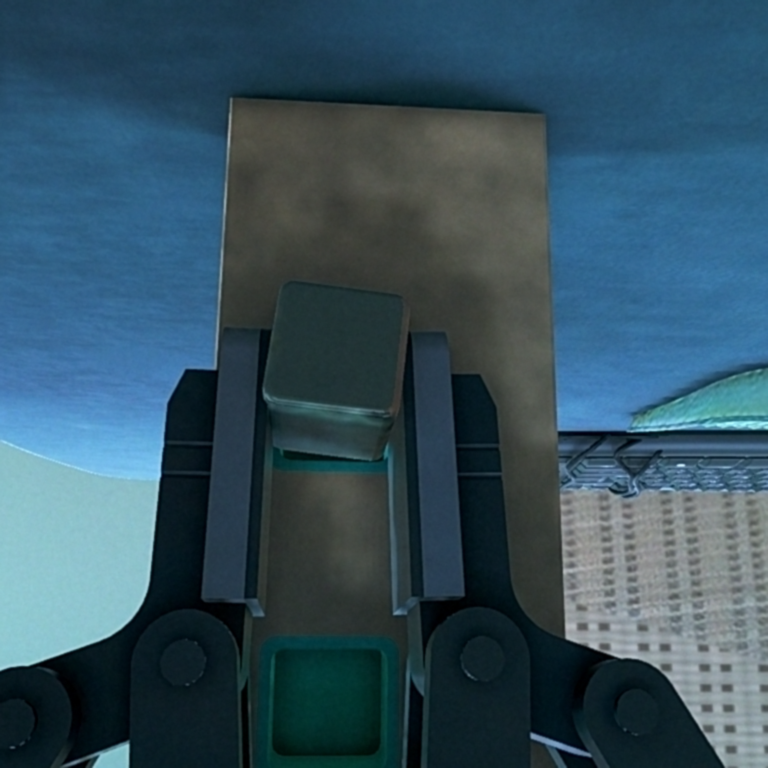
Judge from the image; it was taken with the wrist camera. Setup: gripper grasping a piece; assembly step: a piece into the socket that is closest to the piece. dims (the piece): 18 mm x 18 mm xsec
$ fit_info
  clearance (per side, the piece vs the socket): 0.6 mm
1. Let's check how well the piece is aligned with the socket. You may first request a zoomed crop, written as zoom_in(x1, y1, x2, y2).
zoom_in(230, 300, 480, 550)
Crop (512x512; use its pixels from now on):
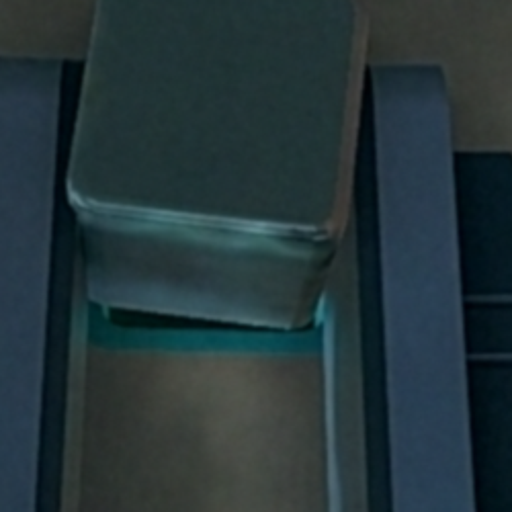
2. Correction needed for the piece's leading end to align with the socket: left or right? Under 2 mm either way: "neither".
neither
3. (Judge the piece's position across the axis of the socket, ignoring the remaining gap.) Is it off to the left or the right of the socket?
left
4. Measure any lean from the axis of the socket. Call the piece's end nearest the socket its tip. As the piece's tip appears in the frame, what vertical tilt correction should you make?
Tip tilted up
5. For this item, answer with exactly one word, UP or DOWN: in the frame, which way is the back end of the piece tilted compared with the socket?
UP
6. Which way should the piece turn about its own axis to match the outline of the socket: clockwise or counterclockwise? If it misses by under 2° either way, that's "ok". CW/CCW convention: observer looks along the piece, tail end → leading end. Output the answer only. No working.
counterclockwise
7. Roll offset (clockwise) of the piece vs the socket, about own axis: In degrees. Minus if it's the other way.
6
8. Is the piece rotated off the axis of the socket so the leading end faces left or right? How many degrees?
left, 1°
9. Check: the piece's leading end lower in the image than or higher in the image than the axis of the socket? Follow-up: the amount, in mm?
lower, 2 mm
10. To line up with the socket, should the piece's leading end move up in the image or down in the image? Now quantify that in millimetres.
up, 2 mm
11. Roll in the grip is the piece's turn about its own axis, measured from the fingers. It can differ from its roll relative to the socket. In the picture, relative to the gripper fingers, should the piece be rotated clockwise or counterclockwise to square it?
It should be rotated counterclockwise.
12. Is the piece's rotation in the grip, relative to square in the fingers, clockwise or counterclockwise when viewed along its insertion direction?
Clockwise
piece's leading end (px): (210, 208)
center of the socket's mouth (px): (216, 219)
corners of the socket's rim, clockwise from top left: (108, 108), (328, 115), (326, 332), (100, 327)
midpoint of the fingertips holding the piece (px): (212, 200)
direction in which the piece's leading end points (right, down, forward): [-0.09, 0.35, 0.93]
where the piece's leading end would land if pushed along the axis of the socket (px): (208, 244)
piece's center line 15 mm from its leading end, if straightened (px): (214, 163)
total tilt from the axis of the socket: 7°
